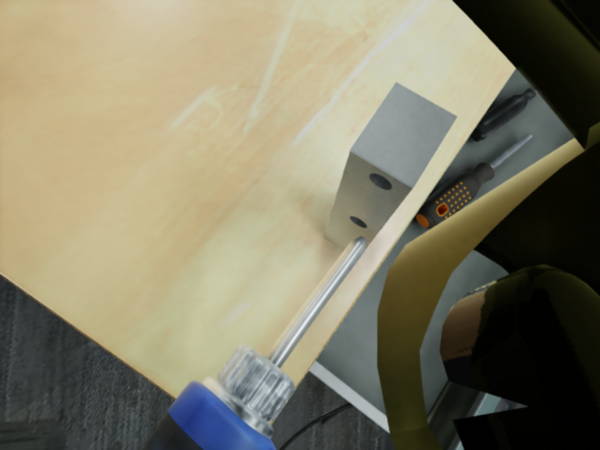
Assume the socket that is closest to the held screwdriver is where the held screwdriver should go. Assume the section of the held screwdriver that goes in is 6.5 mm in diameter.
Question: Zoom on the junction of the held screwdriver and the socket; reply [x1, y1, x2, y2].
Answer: [330, 200, 450, 320]
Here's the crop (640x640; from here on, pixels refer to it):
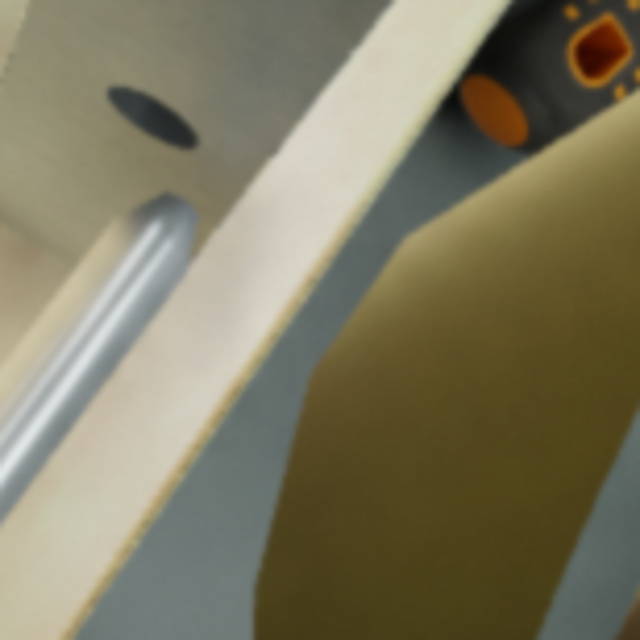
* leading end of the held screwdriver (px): x=180, y=206
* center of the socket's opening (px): x=152, y=117
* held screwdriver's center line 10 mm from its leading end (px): x=101, y=311
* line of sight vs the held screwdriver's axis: 68°
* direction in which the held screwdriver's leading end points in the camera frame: [0.60, -0.73, 0.32]
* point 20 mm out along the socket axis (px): x=4, y=349
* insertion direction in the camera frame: [0.55, -0.80, 0.25]
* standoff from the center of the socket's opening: 3.3 mm
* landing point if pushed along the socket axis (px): x=203, y=169
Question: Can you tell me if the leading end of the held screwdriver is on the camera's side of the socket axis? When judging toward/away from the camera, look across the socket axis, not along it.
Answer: no
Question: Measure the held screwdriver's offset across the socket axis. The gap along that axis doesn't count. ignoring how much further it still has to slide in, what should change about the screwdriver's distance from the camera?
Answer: make it closer
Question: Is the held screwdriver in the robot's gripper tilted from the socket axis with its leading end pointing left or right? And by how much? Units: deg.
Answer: 4° right
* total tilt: 7°
